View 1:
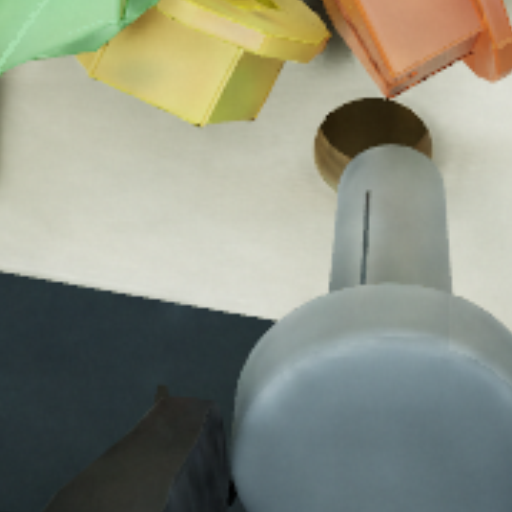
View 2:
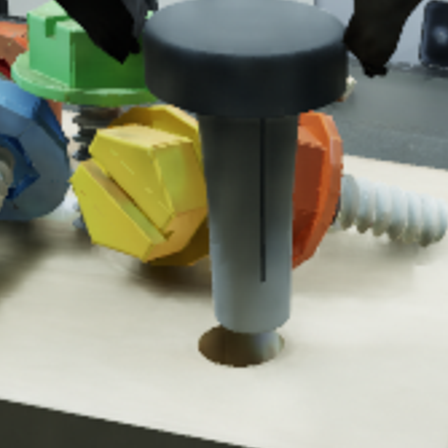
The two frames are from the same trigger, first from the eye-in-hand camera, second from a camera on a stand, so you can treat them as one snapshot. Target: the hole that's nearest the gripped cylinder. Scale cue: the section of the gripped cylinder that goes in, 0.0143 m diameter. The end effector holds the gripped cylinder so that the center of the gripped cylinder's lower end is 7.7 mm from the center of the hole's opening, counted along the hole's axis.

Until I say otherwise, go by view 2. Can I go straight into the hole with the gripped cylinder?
No. Shift the gripped cylinder 2.2 mm left and 1.9 mm away from the camera. Then guide it straight in.
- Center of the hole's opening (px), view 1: (373, 151)
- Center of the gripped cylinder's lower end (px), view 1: (391, 190)
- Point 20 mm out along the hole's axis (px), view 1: (371, 228)
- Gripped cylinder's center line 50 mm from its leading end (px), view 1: (389, 438)
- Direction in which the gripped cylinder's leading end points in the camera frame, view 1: [-0.02, -0.46, 0.89]
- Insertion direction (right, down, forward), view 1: [-0.03, -0.44, 0.90]
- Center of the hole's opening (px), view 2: (241, 343)
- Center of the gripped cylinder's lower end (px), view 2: (252, 314)
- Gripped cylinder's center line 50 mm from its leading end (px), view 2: (247, 52)
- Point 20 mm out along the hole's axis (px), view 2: (239, 250)
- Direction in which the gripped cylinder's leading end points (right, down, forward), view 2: [-0.07, 0.84, 0.54]
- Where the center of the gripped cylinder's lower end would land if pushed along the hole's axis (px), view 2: (253, 348)
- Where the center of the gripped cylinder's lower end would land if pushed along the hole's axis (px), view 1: (391, 161)
